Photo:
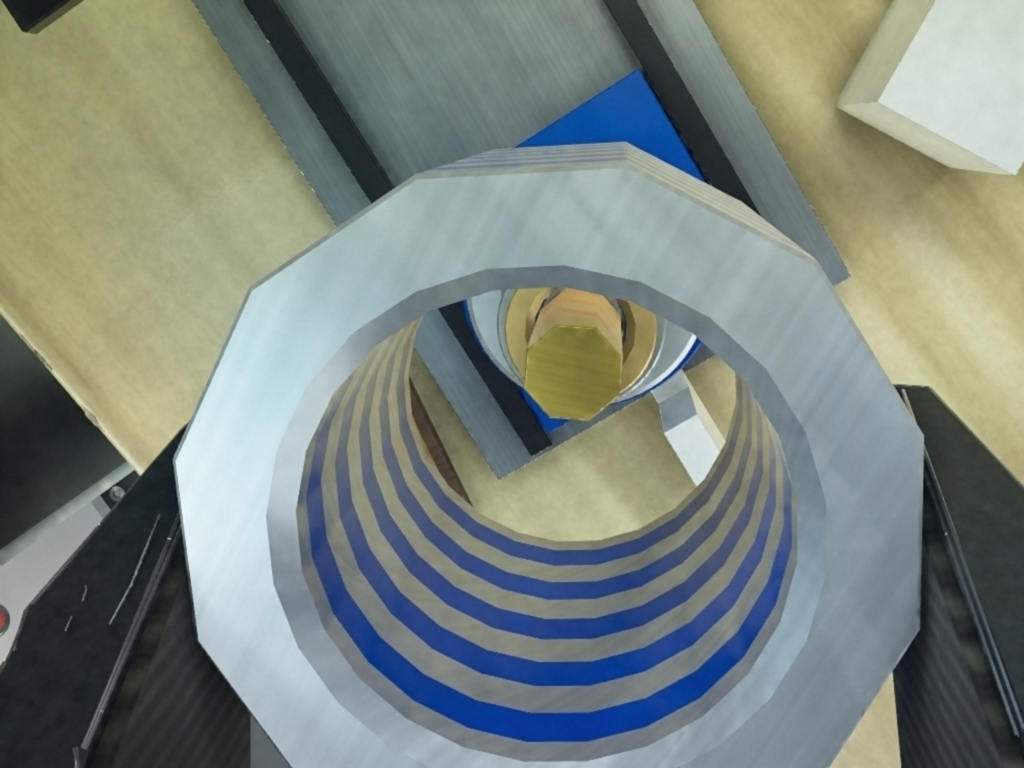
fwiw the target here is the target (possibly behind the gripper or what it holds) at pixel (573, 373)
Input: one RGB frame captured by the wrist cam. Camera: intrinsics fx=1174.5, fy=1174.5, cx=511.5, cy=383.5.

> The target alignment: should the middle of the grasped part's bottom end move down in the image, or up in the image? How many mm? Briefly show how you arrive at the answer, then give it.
Leading end at (571, 383), target at (573, 373)
Gap along the axis ≈ 23.0 mm
Pushed straight on, it lands at (577, 341)
Its miss has a component of 32.3 px up in the image
Scale that way ≈ 8.33 px/mm
Offset = 32.3 / 8.33 = 3.9 mm
So: 3.9 mm down

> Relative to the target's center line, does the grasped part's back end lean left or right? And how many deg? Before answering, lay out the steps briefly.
Leading end at (571, 383)
30 mm back along its center line: (553, 476)
If it were straight, that would be at (558, 471)
The difference has a component of 4.2 px left
At about 13.6 px/mm, that's 4.2 / 13.6 = 0.3 mm
Its back end leans asin(0.3 / 30) = 1° that way, so its leading end points right
So: 1° left

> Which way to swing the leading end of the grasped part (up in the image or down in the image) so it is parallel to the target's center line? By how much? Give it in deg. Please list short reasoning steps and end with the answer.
Leading end at (571, 383)
30 mm back along its center line: (553, 476)
If it were straight, that would be at (558, 471)
The difference has a component of 5.0 px down in the image
At about 13.06 px/mm, that's 5.0 / 13.06 = 0.4 mm
Its back end leans asin(0.4 / 30) = 1° that way, so its leading end points up in the image
So: 1° down

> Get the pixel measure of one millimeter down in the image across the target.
8.3

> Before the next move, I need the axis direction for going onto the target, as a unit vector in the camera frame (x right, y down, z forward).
[0.08, -0.21, 0.97]

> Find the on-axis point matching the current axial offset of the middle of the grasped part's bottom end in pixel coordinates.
(566, 421)
